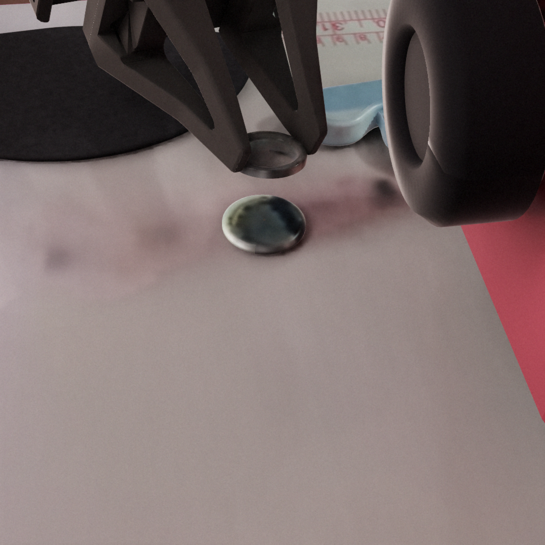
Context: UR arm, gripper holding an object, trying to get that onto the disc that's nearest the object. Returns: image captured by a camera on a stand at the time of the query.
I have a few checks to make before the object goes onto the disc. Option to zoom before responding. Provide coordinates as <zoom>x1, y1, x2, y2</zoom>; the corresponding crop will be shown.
<zoom>160, 100, 350, 290</zoom>
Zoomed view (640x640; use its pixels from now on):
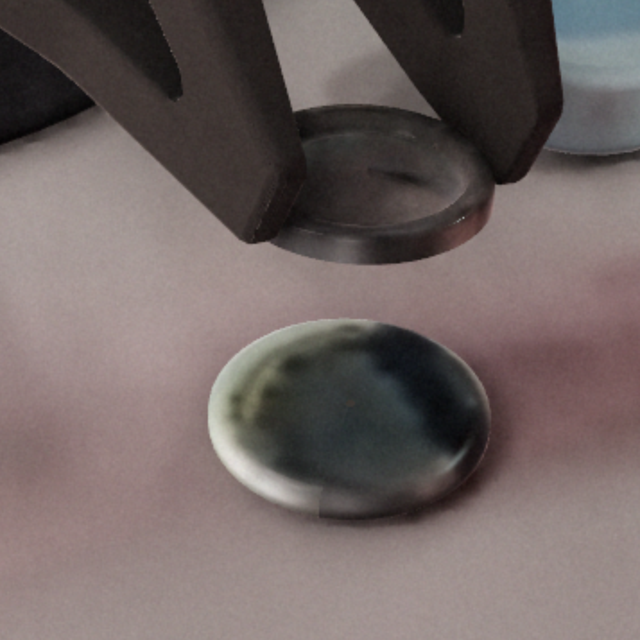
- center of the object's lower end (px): (361, 194)
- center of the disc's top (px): (349, 403)
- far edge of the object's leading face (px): (363, 127)
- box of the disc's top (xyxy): [211, 313, 489, 498]
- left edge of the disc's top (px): (209, 396)
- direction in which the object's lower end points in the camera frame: [-0.04, 0.80, 0.59]
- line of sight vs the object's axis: 59°
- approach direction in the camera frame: [-0.04, 0.71, 0.70]
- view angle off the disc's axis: 48°
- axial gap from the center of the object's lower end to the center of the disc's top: 28.8 mm
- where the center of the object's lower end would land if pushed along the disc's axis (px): (351, 405)

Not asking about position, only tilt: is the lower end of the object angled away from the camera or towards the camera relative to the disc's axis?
towards

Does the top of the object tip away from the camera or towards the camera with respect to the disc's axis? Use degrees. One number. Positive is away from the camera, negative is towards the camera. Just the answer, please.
8

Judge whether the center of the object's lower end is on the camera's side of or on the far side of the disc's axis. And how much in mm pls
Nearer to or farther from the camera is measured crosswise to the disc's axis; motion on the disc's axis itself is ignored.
camera's side, 0.4 mm
